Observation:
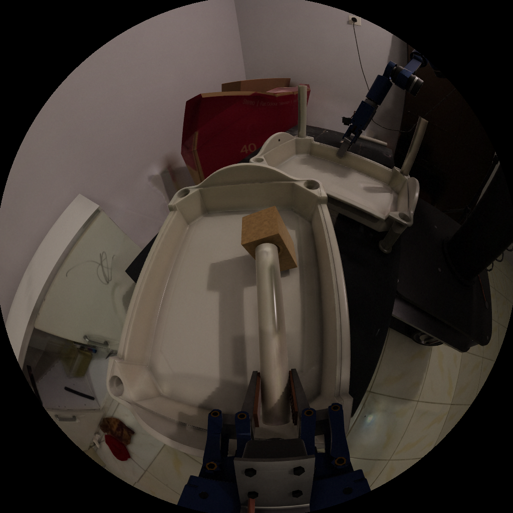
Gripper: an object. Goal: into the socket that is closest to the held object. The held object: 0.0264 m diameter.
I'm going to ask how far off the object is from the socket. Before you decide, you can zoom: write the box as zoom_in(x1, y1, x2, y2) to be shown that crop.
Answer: zoom_in(200, 220, 310, 330)
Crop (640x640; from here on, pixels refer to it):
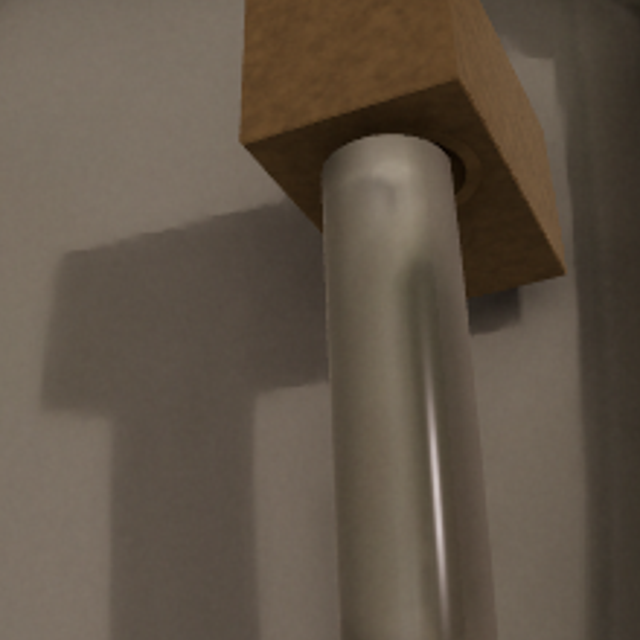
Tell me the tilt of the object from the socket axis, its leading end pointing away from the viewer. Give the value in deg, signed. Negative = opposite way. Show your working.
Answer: Leading end at [386, 171]
50 mm back along its center line: [403, 401]
If it were straight, that would be at [399, 397]
The difference has a component of 3.9 px away from the viewer
At about 2.18 px/mm, that's 3.9 / 2.18 = 1.8 mm
Its back end leans asin(1.8 / 50) = 2° that way, so its leading end points toward the viewer
=> -2
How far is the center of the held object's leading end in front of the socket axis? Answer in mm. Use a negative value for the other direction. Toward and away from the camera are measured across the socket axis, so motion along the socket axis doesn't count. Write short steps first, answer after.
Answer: Leading end at [386, 171], socket at [402, 178]
Gap along the axis ≈ 2.2 mm
Pushed straight in, it lands at [385, 162]
Its miss has a component of 17.0 px toward the viewer
Scale that way ≈ 2.82 px/mm
Offset = 17.0 / 2.82 = 6.0 mm
=> 6.0
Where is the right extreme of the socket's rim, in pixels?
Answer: [466, 174]
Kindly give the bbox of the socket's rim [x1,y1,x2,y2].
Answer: [337, 138, 466, 214]
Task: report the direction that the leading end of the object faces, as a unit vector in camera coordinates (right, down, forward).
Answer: [-0.04, -0.85, 0.53]
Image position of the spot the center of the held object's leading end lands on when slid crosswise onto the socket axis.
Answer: [402, 186]
